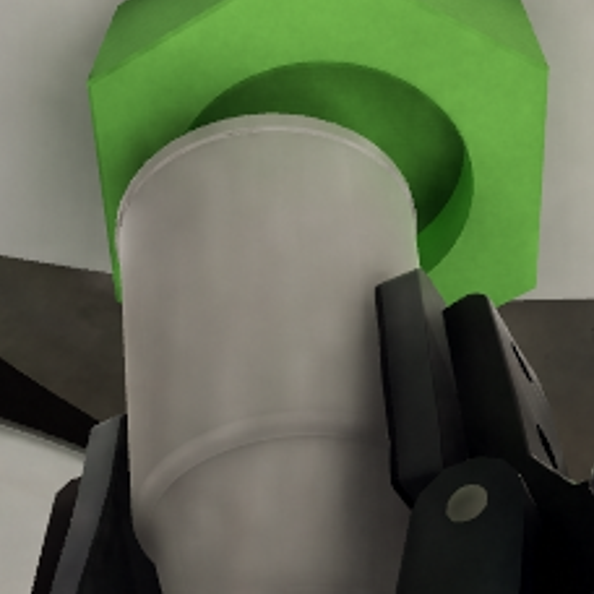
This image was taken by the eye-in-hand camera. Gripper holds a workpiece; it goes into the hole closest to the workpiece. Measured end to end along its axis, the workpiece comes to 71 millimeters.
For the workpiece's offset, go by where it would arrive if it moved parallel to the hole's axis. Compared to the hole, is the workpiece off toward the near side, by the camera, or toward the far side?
Toward the far side, 3.2 mm.

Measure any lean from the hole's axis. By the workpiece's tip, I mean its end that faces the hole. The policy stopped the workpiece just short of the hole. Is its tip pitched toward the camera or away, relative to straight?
Its tip is pitched toward the camera.

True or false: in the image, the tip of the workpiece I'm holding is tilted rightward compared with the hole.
False

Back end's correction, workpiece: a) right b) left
b

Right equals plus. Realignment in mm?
8.5 mm

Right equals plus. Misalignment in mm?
-8.5 mm

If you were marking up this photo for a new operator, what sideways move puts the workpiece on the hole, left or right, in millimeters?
Right, 8.5 mm
